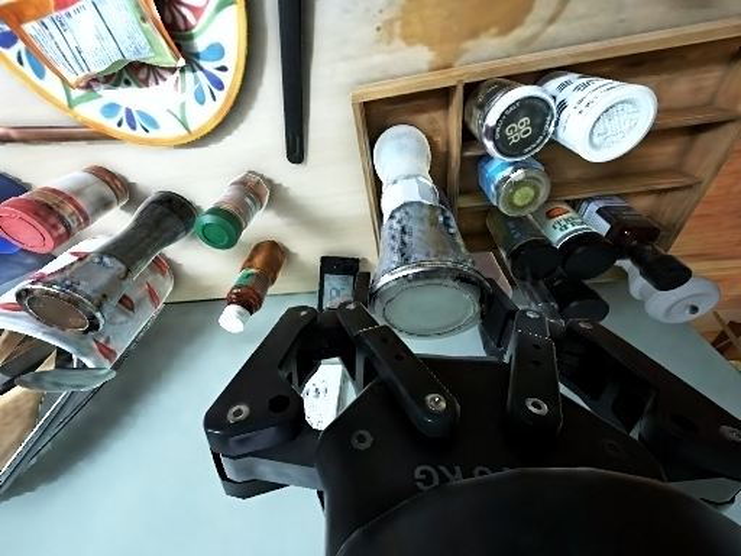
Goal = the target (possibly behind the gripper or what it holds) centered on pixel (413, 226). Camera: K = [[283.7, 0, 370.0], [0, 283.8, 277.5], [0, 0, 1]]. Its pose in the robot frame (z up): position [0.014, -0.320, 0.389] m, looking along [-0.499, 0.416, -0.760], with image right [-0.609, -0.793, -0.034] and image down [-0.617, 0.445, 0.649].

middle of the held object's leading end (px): [418, 233]
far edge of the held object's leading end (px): [423, 258]
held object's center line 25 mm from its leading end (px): [422, 261]
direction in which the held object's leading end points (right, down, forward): [0.04, -0.76, 0.65]
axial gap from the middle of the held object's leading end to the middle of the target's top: 17.5 mm
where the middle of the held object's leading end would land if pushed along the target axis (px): [416, 220]

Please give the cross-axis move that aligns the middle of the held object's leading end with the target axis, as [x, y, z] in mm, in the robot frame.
[-2.2, 4.3, 0.0]

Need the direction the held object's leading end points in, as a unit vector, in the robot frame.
[0.12, -0.09, -0.99]

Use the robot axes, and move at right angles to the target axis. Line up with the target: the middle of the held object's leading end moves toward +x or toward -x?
-x

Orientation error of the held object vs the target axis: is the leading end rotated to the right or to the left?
right

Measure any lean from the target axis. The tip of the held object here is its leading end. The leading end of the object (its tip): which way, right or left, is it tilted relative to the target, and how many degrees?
Right, 2.2°

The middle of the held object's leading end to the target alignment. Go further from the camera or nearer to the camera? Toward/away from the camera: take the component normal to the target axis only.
further

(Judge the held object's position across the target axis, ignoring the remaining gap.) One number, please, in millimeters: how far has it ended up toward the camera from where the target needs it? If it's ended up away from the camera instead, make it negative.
+3.7 mm

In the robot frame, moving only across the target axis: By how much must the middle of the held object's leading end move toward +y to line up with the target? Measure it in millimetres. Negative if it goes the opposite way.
4.3

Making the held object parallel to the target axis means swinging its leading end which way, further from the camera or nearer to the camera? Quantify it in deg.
8.5° further

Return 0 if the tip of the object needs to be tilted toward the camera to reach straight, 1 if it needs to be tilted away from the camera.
1
